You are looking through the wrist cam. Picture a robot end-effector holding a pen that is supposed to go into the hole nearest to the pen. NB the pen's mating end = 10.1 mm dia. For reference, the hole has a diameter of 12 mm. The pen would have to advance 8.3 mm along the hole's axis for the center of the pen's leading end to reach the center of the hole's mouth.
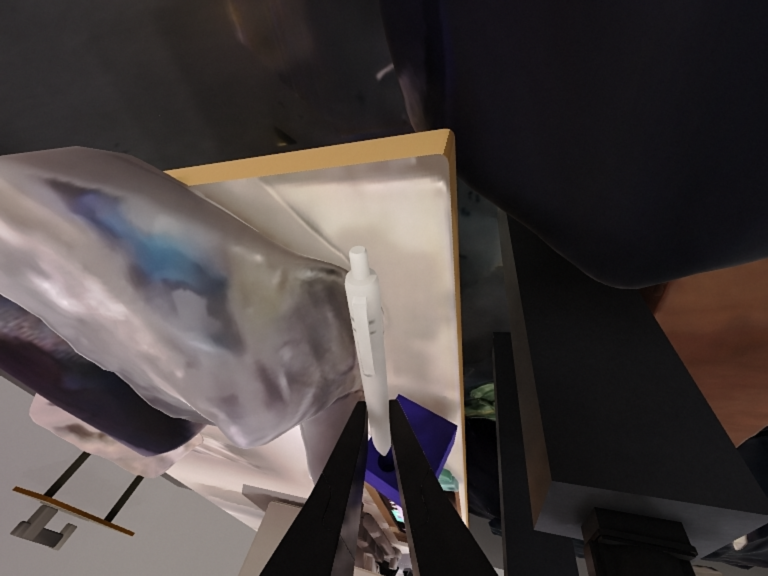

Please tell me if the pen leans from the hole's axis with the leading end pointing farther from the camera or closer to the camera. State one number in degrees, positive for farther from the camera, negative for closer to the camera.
1
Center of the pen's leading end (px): [384, 455]
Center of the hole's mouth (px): [387, 461]
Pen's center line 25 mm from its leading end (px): [382, 436]
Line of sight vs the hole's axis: 21°
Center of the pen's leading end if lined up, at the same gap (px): [387, 455]
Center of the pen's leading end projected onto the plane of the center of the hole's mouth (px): [385, 461]
